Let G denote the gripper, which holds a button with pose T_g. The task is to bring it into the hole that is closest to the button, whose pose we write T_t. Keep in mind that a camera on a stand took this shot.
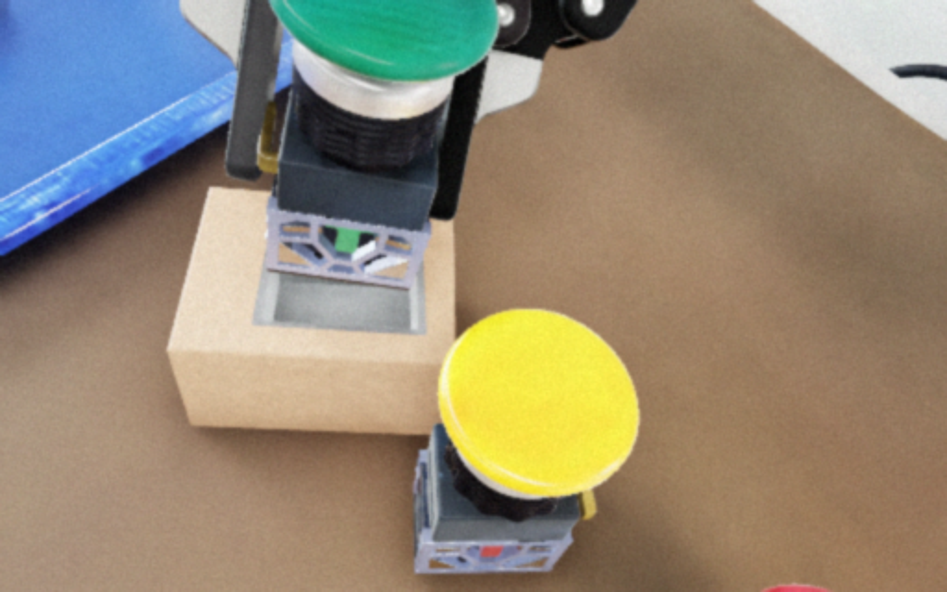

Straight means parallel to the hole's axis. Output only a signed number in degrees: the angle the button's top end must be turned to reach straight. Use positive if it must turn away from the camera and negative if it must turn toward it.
6
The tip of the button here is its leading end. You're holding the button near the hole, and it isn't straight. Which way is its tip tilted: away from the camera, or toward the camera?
away
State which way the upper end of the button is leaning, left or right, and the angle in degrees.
Right, 6 degrees
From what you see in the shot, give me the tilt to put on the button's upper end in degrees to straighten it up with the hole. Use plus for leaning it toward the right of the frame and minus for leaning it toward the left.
-6°
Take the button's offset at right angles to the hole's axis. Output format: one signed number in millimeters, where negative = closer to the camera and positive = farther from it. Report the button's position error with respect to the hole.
2.4
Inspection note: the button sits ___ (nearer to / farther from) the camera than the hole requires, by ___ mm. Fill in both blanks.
Farther from, 2.4 mm
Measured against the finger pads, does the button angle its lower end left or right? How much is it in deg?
Right, 1°
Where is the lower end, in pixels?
(343, 246)
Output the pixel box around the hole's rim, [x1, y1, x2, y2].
[261, 238, 418, 330]
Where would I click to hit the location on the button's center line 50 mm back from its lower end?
(371, 101)
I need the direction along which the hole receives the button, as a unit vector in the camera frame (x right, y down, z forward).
[-0.15, 0.60, 0.78]
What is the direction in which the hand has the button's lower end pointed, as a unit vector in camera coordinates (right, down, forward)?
[-0.26, 0.51, 0.82]
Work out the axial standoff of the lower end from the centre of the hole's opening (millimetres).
12.0 mm
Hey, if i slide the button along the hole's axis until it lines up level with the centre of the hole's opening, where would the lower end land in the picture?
(342, 275)
